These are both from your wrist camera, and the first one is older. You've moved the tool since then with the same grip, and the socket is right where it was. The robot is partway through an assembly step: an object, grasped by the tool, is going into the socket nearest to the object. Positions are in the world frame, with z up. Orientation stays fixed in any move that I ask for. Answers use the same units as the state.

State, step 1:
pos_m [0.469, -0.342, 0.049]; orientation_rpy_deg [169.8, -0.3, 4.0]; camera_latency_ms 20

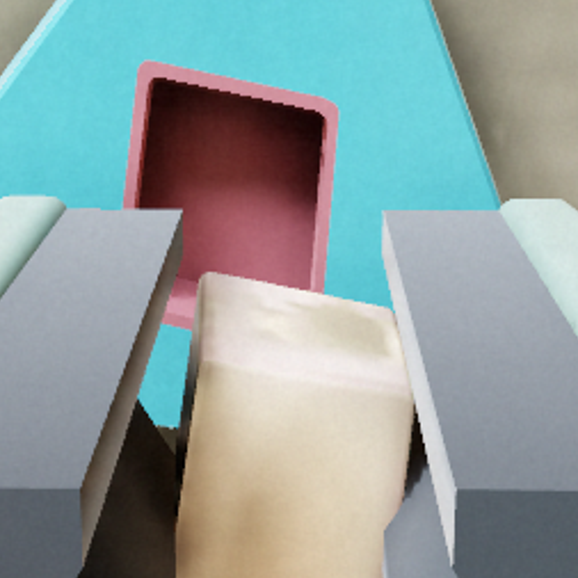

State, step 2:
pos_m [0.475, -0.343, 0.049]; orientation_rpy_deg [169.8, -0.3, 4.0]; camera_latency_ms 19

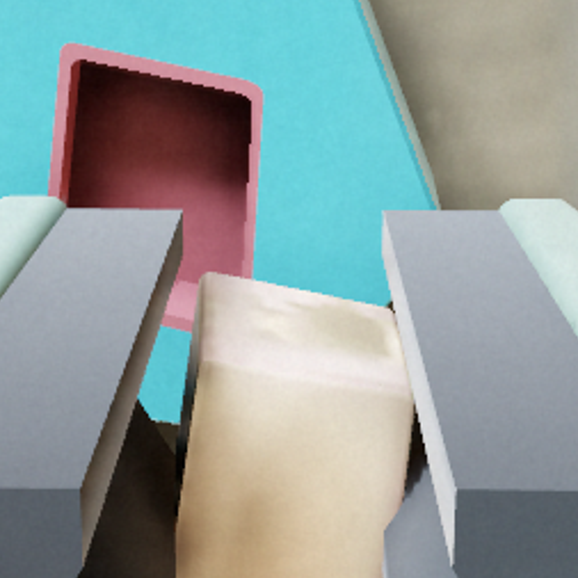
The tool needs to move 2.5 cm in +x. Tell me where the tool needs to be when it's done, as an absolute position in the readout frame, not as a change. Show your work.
Now at [0.475, -0.343, 0.049]
Move by [0.025, 0.000, 0.000]
x: 0.475 + 0.025 = 0.500
y: -0.343 + 0.000 = -0.343
z: 0.049 + 0.000 = 0.049
Answer: [0.500, -0.343, 0.049]
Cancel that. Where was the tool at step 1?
[0.469, -0.342, 0.049]
